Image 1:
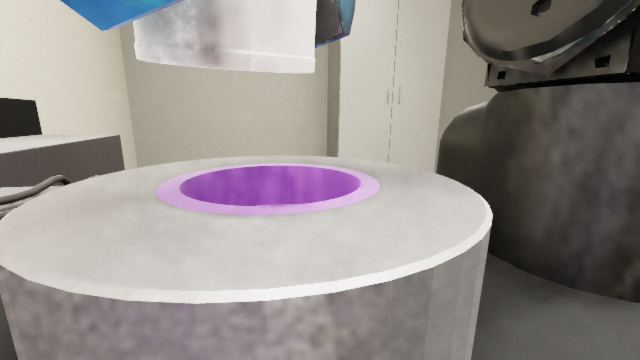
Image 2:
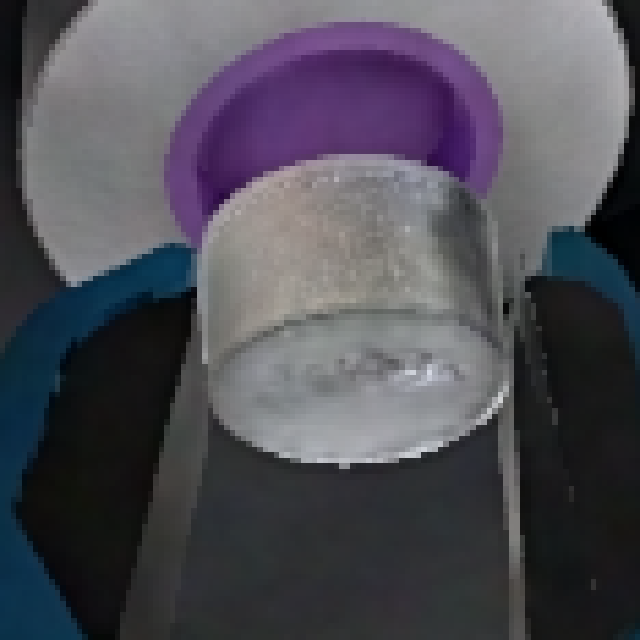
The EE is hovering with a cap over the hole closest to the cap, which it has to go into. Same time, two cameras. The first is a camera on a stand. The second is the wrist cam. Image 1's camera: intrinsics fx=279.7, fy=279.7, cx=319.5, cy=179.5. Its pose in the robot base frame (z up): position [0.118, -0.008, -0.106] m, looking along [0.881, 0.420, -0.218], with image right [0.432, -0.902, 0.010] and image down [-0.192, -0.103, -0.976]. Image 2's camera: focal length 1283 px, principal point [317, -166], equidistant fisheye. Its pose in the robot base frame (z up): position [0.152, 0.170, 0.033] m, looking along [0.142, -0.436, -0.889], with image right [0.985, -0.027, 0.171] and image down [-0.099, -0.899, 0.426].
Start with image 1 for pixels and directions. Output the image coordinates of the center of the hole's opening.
[274, 179]
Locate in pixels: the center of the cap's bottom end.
[232, 65]
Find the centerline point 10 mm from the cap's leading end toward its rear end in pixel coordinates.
[231, 20]
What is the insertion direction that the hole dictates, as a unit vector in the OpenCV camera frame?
[-0.01, 0.98, 0.22]
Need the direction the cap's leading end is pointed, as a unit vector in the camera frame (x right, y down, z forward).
[-0.08, 0.92, 0.39]
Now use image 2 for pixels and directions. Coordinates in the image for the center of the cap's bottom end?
[349, 251]
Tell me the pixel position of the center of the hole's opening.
[337, 166]
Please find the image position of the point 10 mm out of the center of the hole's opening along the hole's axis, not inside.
[349, 207]
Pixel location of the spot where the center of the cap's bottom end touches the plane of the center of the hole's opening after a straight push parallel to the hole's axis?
[314, 124]
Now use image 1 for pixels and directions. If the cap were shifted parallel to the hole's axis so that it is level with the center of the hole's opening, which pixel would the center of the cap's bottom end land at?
[239, 178]
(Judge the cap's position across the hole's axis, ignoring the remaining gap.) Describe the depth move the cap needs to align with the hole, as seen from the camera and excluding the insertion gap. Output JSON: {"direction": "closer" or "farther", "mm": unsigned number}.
{"direction": "closer", "mm": 3}
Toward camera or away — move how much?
3 mm toward the camera.
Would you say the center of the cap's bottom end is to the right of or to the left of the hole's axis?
left
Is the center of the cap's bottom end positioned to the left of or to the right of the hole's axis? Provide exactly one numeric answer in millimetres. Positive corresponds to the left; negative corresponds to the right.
9
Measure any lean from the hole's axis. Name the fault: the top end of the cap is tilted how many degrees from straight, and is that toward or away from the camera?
11 degrees toward the camera
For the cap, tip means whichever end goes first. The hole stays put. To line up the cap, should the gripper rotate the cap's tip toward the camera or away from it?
Rotate the tip 11° toward the camera.
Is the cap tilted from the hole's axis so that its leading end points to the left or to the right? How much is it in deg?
left, 2 deg
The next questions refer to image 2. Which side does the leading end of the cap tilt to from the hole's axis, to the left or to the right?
right
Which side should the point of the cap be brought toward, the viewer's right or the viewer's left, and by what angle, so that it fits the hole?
The viewer's left, 9°
